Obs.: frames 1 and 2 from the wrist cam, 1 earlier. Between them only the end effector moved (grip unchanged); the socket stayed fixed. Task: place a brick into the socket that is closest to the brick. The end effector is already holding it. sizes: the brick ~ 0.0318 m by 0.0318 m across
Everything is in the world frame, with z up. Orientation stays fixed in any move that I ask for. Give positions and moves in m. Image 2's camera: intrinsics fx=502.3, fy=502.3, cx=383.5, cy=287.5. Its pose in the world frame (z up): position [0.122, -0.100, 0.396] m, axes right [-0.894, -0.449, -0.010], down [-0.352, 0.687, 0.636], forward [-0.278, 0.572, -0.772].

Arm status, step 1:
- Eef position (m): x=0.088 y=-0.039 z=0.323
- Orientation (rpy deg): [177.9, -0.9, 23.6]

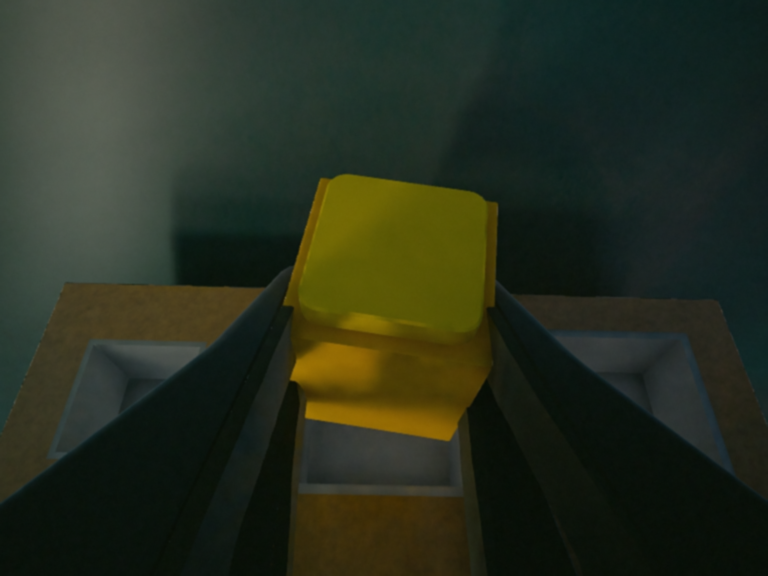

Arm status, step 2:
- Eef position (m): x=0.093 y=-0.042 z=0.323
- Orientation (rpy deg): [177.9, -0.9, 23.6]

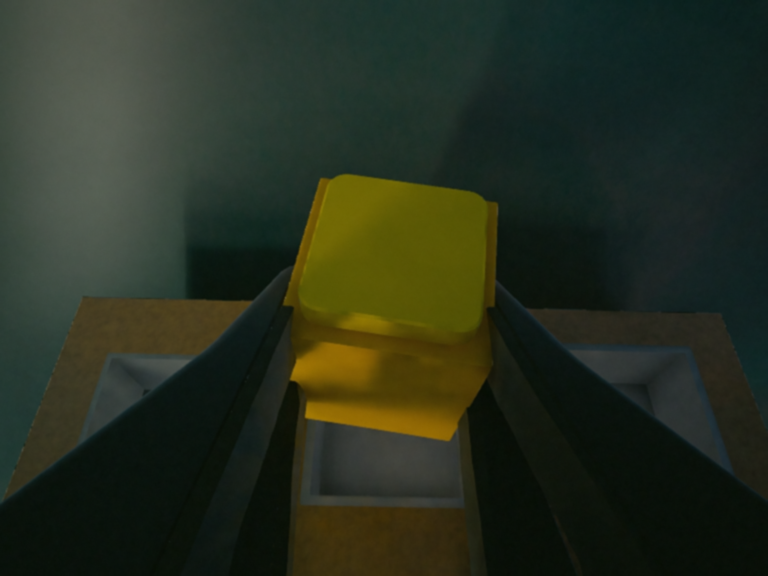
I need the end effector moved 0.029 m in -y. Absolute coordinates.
x=0.093 y=-0.071 z=0.323

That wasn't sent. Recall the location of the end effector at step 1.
x=0.088 y=-0.039 z=0.323
